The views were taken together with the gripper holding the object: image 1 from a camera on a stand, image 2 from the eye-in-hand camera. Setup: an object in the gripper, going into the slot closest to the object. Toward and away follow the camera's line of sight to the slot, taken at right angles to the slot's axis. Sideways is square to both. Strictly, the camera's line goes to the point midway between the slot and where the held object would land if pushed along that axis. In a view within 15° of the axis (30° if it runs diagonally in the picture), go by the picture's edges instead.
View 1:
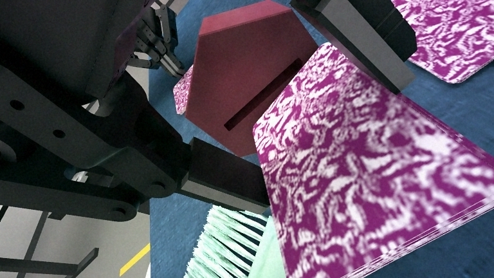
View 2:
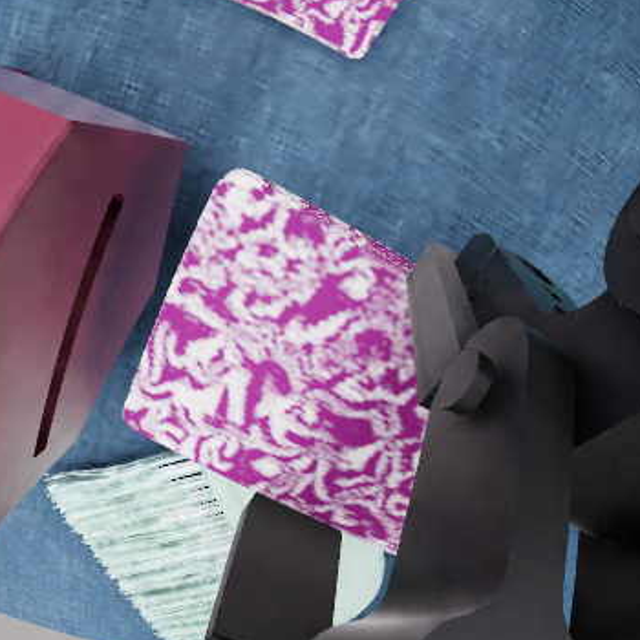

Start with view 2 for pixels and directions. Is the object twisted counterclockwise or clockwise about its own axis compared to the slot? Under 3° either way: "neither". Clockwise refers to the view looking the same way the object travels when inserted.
counterclockwise
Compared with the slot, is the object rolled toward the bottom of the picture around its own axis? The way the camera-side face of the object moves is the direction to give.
yes
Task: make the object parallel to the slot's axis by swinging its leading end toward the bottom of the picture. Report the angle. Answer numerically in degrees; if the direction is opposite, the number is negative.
0
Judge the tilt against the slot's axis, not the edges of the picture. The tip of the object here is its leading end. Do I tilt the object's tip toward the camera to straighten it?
No.
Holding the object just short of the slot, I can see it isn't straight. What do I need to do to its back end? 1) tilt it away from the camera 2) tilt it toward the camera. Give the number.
2
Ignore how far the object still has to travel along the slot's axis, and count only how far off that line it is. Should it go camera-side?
No.
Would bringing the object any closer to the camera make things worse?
Yes
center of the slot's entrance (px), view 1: (261, 97)
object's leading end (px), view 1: (286, 91)
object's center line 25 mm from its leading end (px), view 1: (301, 116)
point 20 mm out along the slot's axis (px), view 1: (267, 112)
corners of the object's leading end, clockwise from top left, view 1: (321, 42), (327, 48), (258, 130), (251, 127)
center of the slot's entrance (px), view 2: (68, 340)
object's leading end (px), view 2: (160, 309)
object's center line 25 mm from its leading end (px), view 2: (282, 374)
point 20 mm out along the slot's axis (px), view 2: (154, 387)
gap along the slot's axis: 15.4 mm
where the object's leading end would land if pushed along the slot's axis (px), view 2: (90, 272)
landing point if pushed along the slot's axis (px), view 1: (280, 80)
